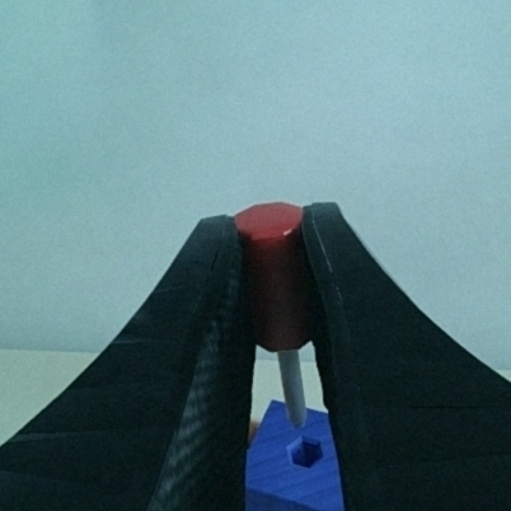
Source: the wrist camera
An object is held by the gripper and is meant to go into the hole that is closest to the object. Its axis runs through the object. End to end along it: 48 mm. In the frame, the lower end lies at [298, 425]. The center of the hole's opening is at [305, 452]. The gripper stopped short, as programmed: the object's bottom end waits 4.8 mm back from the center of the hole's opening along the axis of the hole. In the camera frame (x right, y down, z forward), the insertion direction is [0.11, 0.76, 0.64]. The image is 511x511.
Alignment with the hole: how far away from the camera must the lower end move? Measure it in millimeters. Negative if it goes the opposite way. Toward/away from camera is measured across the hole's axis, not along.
-3
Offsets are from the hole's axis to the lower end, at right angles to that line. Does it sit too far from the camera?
Yes.
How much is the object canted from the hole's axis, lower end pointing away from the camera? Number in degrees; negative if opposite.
-9
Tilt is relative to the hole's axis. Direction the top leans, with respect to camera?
Away from the camera.
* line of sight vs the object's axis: 44°
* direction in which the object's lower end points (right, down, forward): [0.12, 0.86, 0.50]
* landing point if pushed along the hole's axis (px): [300, 438]
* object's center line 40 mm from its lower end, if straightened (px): [274, 280]
